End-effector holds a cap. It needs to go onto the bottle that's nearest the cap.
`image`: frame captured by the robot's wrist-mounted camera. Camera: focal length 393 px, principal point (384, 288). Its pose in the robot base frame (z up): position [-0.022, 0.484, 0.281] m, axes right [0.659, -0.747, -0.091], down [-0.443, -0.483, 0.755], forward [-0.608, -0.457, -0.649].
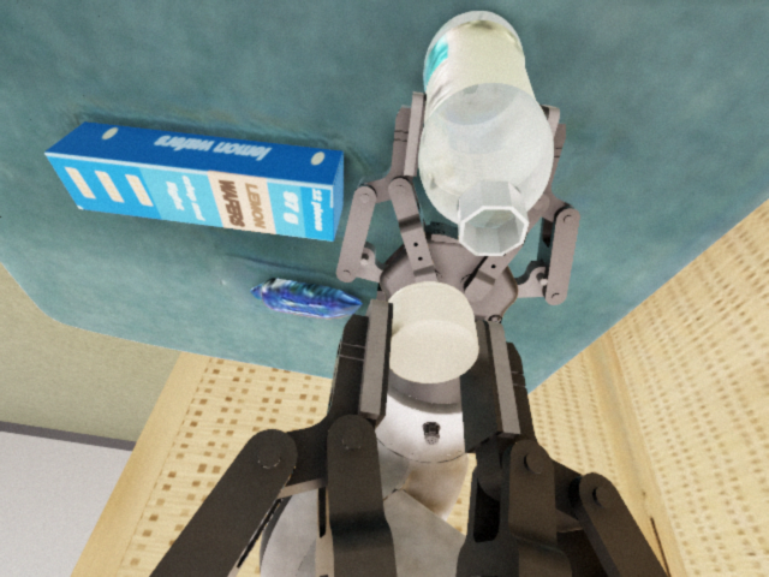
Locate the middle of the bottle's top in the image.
(492, 232)
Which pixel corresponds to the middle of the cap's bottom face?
(426, 314)
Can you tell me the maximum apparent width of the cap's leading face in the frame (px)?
86 px
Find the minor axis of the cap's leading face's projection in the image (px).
62 px
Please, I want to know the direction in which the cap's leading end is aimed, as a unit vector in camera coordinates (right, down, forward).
[0.01, -0.64, 0.77]
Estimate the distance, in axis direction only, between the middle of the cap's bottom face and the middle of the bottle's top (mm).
29.2 mm
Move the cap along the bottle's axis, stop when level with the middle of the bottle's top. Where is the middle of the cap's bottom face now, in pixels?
(428, 255)
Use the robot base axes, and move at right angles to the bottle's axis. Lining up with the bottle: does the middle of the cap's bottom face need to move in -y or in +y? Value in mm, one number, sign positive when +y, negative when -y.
-7.6
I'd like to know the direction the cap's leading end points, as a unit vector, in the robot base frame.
[-0.17, -0.05, -0.98]
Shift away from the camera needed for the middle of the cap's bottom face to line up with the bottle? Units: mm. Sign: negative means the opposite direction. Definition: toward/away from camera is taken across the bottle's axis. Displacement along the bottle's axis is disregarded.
-9.8
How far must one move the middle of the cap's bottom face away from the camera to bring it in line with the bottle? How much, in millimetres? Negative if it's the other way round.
-9.8
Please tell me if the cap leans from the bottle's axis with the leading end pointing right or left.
left
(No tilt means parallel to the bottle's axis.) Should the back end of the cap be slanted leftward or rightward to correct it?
It should be slanted leftward.
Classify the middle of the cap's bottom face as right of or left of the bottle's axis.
left
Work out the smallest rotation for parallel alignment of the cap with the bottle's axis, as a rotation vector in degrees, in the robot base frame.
[3, -10, 0]
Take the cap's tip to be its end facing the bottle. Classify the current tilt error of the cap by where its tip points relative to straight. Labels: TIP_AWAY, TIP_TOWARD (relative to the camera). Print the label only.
TIP_AWAY
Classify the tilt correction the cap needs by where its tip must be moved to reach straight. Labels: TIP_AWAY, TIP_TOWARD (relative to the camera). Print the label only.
TIP_TOWARD
